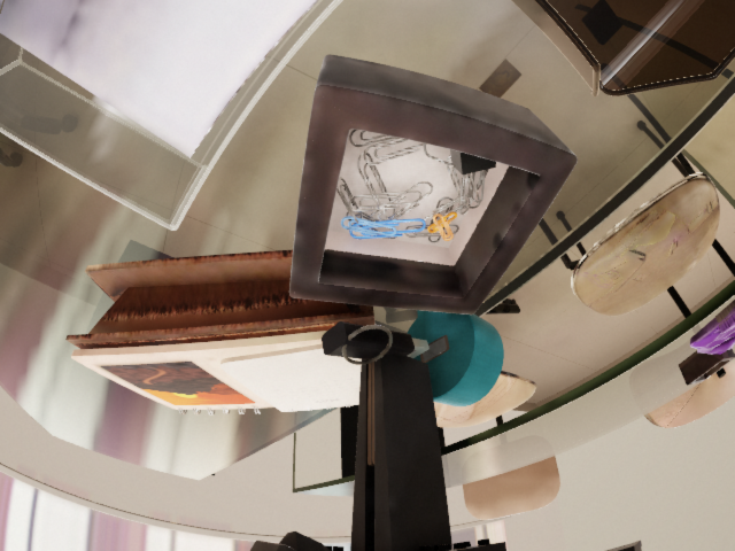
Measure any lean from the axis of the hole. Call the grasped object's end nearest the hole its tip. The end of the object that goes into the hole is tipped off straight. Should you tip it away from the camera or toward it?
toward

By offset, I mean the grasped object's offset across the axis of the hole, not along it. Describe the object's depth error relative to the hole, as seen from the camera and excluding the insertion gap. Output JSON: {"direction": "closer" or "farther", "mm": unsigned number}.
{"direction": "closer", "mm": 3}

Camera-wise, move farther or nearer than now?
Farther

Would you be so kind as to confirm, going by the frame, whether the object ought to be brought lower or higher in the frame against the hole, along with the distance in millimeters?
Higher, 3 mm

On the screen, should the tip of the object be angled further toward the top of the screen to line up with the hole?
No
